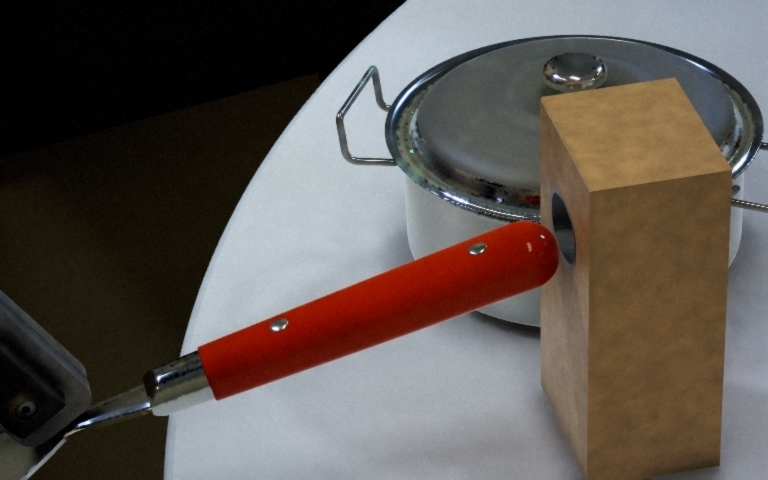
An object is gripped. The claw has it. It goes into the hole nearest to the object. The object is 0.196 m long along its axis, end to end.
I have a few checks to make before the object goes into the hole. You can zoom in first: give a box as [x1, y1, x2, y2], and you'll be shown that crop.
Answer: [290, 70, 630, 410]
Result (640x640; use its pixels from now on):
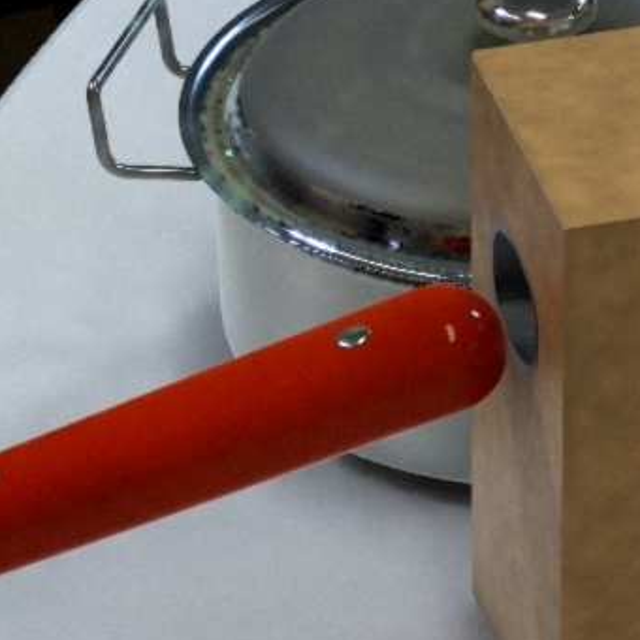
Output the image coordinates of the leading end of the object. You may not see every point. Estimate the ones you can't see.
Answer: [503, 324]
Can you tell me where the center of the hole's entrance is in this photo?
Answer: [513, 297]
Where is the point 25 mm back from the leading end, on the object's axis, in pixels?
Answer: [316, 396]
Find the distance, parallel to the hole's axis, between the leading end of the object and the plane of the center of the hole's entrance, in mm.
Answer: 1.4 mm
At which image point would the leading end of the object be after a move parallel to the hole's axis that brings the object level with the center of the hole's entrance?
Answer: [514, 323]
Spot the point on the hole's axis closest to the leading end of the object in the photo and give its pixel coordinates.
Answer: [503, 299]
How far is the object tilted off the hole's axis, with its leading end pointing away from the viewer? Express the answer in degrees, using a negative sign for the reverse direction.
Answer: -8
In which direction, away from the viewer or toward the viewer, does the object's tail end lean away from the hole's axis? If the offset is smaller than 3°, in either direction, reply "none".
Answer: Away
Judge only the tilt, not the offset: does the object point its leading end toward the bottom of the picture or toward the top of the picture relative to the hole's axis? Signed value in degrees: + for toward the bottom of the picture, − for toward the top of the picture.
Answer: -12
